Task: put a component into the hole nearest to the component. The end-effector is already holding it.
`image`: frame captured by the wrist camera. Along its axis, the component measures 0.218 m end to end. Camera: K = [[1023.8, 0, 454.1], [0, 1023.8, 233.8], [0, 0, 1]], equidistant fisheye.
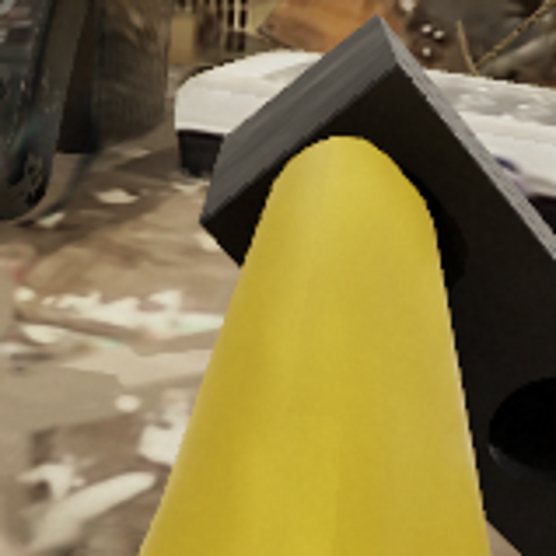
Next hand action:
Swing the component's rear end 4° right, pivoting on its leading end. Shift the component 2 mm right and 5 mm farther from the camera. Then slide it straight in.
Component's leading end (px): (353, 207)
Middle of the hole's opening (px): (383, 244)
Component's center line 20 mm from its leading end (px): (345, 303)
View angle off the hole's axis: 22°
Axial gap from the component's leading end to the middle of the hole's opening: 3 mm
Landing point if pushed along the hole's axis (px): (352, 198)
